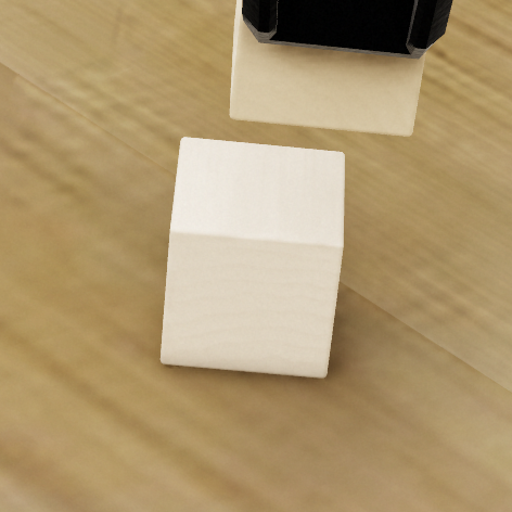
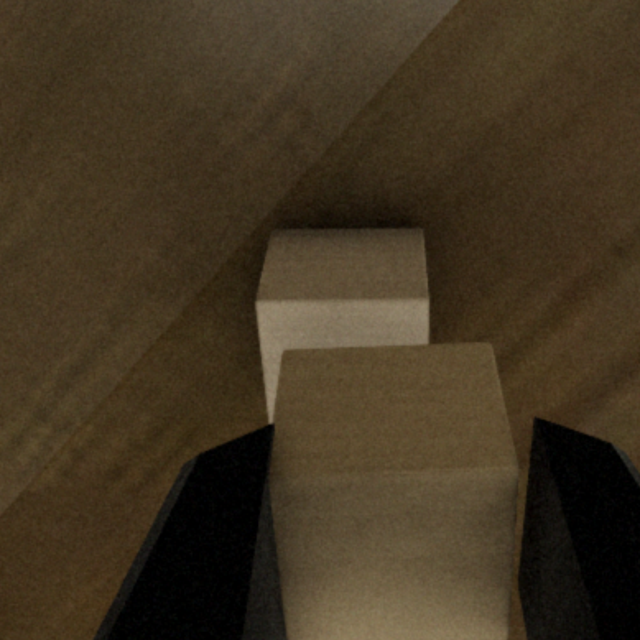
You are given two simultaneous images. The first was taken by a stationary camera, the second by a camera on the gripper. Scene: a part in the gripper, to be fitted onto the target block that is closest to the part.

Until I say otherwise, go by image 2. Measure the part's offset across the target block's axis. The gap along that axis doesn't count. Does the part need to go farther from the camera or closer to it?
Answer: Farther from the camera, by 7.9 mm.

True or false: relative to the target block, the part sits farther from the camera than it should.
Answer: False

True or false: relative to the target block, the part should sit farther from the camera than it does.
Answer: True

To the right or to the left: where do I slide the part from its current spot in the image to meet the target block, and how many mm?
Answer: To the left, 7.1 mm

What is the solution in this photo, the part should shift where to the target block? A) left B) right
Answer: A
